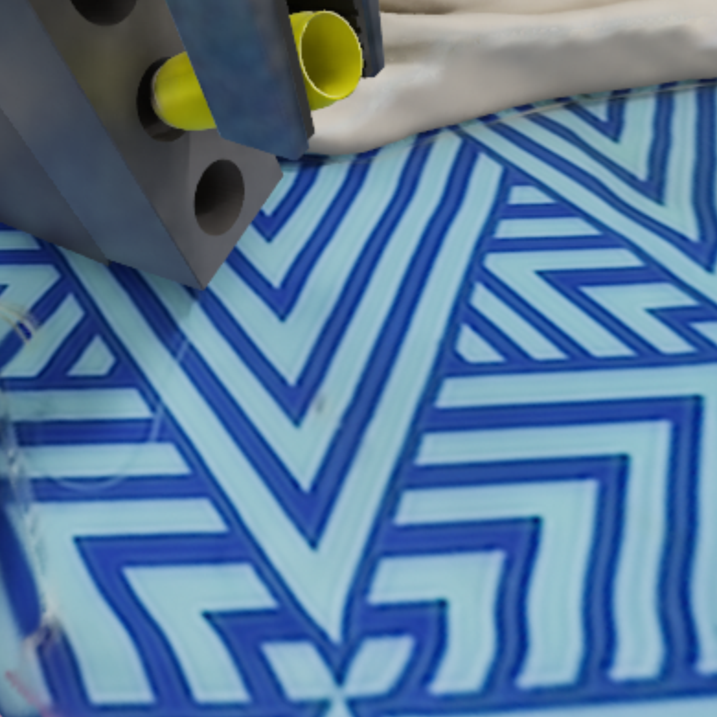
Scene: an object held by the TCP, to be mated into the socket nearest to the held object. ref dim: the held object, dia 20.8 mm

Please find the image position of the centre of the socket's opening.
[168, 99]
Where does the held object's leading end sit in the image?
[179, 94]
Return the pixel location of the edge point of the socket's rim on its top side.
[171, 57]
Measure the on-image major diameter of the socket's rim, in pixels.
86 px
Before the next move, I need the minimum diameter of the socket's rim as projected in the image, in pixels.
61 px
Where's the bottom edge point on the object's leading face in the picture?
[179, 128]
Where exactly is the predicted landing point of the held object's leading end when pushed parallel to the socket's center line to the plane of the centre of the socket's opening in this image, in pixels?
[166, 93]
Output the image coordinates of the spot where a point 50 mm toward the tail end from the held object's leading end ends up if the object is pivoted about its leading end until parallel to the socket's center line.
[341, 106]
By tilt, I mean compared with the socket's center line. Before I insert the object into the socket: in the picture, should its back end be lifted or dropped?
Dropped
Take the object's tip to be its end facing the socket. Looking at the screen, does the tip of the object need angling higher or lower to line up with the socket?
Higher
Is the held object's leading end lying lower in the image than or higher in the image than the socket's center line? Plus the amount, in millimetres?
Higher, 1.6 mm
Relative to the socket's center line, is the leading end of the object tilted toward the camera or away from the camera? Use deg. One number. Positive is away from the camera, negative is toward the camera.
+14
